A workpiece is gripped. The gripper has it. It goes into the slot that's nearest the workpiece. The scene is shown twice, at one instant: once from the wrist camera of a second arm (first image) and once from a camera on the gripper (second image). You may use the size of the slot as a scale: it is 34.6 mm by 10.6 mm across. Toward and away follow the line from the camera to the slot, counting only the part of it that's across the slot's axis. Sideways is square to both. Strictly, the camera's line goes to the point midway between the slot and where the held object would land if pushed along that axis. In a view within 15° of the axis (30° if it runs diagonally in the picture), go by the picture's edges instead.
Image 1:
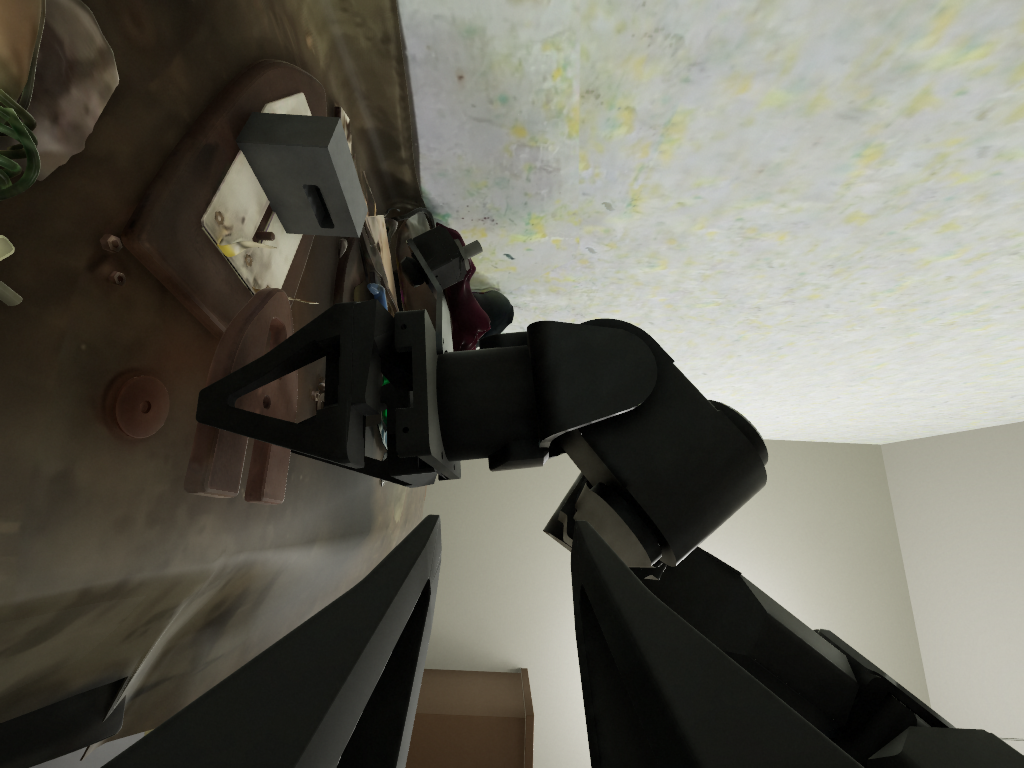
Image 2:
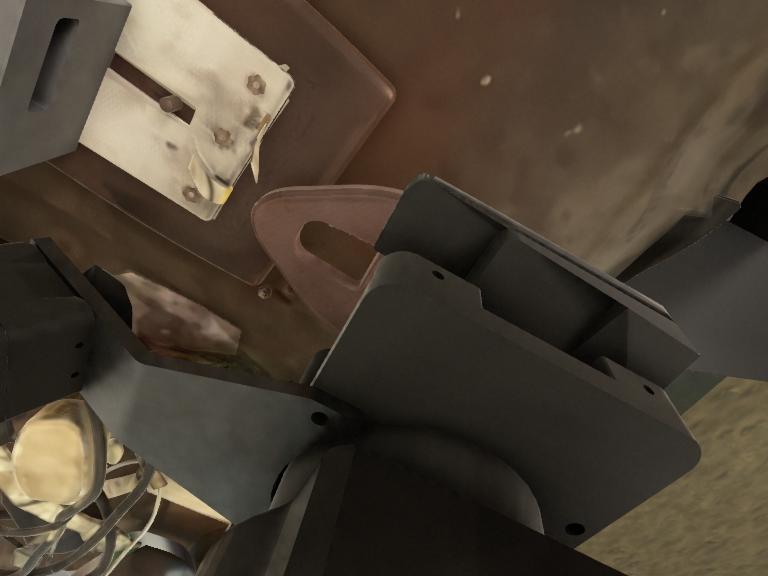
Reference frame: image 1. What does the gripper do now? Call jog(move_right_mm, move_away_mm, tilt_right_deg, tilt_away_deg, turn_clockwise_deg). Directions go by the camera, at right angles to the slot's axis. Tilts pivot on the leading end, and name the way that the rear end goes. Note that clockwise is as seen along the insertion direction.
jog(4.5, -0.4, -9, -5, 0)
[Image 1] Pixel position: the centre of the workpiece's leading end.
[277, 290]
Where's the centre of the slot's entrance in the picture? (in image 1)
[319, 207]
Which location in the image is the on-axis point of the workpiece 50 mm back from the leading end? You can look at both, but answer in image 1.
[263, 370]
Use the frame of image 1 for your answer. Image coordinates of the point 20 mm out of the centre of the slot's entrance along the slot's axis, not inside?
[311, 228]
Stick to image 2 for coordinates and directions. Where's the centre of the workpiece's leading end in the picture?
[254, 206]
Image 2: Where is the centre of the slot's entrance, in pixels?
[52, 67]
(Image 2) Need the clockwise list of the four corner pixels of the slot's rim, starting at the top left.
[58, 17], [80, 19], [48, 109], [25, 113]
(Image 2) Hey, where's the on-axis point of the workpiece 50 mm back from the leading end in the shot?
[366, 265]
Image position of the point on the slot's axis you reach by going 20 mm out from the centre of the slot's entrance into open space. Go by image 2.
[112, 108]
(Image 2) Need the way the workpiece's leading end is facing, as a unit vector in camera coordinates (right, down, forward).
[-0.87, -0.46, -0.17]
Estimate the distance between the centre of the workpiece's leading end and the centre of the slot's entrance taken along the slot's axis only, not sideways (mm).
75.6 mm
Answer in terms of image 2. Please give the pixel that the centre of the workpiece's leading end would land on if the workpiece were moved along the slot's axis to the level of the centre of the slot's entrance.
[58, 72]
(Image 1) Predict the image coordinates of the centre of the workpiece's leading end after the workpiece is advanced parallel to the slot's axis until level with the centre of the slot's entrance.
[312, 204]
